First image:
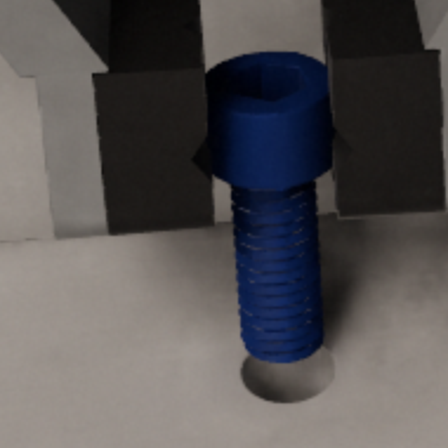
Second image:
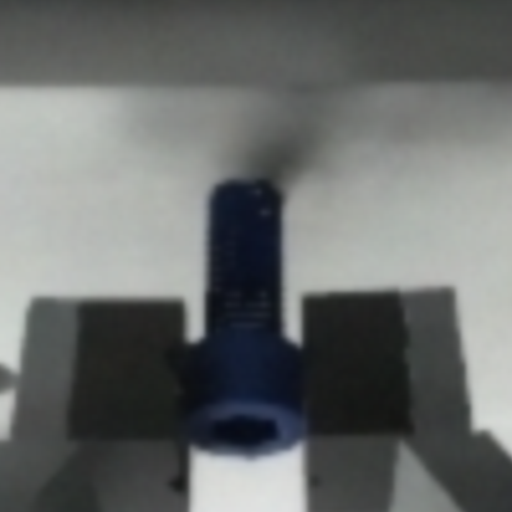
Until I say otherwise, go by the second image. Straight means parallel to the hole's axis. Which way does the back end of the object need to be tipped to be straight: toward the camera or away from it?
The back end needs to be tipped away from the camera.
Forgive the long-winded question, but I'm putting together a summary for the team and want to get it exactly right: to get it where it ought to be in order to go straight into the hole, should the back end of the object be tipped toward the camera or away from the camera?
Away
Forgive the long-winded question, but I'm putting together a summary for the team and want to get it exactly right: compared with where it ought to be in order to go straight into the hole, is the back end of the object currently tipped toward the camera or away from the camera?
Toward
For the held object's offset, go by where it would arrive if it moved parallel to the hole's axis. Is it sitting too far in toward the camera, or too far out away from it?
Too far in toward the camera
